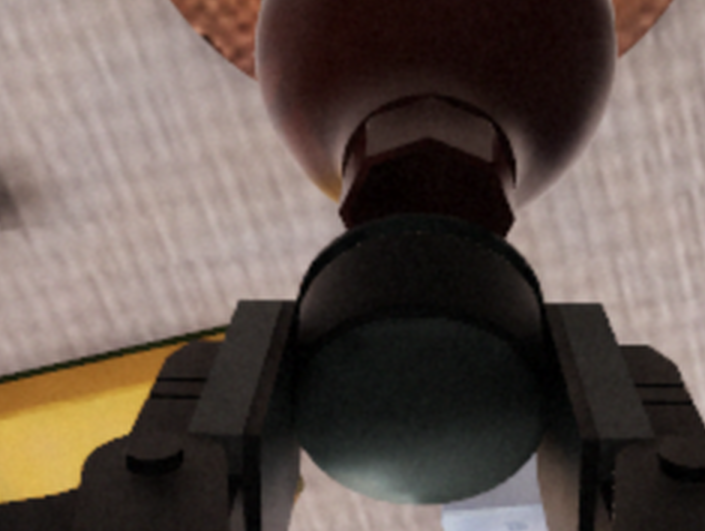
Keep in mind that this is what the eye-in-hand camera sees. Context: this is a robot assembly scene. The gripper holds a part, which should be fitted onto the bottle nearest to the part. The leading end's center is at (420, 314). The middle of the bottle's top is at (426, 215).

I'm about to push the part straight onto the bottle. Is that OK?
Not yet. Swing the part's back end 5° nearer to the camera, pivoting on its leading end. Then push it straight on.
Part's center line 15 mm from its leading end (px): (418, 400)
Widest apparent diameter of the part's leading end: 248 px
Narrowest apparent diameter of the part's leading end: 194 px
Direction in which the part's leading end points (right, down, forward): [0.03, -0.53, 0.85]
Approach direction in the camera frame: [0.06, -0.45, 0.89]
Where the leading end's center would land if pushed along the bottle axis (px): (425, 217)
